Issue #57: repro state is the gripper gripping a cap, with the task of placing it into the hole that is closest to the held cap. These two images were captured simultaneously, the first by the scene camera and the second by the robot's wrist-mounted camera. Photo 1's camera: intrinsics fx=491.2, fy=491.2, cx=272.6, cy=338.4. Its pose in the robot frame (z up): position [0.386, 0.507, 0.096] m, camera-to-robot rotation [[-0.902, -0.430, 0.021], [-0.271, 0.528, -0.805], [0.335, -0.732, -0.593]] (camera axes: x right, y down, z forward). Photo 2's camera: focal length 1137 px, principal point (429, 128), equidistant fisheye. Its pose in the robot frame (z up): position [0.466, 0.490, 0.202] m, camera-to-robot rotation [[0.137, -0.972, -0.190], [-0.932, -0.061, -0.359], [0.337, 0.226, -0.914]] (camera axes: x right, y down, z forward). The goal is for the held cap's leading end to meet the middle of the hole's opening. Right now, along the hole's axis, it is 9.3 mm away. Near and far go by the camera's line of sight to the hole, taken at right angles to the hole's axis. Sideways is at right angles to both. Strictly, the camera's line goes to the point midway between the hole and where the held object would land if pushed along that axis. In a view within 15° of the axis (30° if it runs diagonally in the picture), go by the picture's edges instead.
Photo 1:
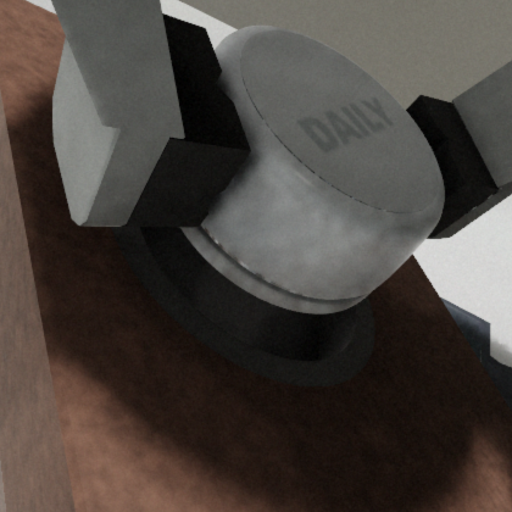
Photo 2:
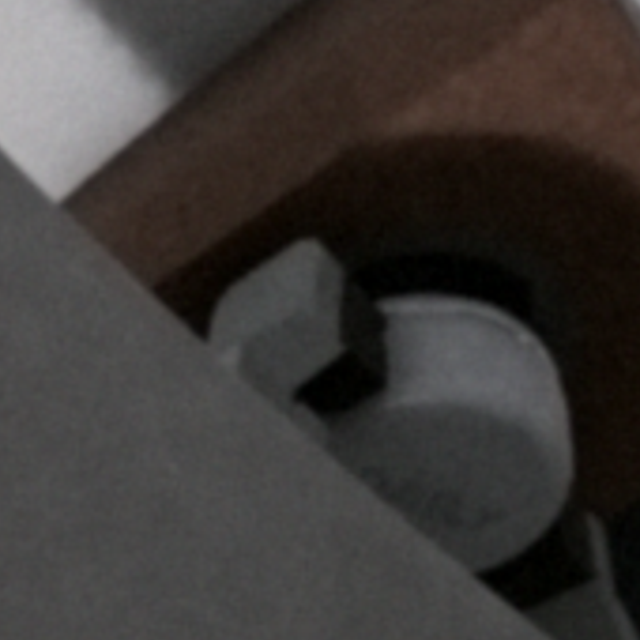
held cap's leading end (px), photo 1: (278, 209)
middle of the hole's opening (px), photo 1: (259, 251)
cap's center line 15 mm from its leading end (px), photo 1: (331, 139)
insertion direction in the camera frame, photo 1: [-0.57, 0.56, 0.61]
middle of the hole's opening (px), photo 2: (410, 373)
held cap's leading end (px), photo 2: (420, 405)
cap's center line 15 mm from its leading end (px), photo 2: (429, 477)
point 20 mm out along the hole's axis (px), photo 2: (444, 467)
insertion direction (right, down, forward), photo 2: [-0.25, -0.49, 0.84]
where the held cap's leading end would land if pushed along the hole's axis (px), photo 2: (405, 364)
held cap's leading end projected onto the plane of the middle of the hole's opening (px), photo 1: (248, 247)
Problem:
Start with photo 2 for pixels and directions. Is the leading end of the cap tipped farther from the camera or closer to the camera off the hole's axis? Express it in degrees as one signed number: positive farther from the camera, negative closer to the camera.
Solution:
6
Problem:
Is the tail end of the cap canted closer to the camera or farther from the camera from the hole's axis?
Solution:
closer
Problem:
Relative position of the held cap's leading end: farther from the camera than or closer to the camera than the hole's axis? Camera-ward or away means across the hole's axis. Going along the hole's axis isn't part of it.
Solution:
closer
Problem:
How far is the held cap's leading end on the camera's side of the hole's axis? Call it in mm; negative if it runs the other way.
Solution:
2.3
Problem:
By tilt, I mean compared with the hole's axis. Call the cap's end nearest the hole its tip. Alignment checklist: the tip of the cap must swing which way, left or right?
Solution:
left
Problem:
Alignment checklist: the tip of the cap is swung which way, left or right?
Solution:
right
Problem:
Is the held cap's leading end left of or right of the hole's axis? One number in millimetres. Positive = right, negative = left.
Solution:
-0.2
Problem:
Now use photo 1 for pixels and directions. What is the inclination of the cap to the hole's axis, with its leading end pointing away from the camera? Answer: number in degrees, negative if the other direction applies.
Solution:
10
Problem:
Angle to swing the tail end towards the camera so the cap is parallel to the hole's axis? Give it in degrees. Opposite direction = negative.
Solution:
-10
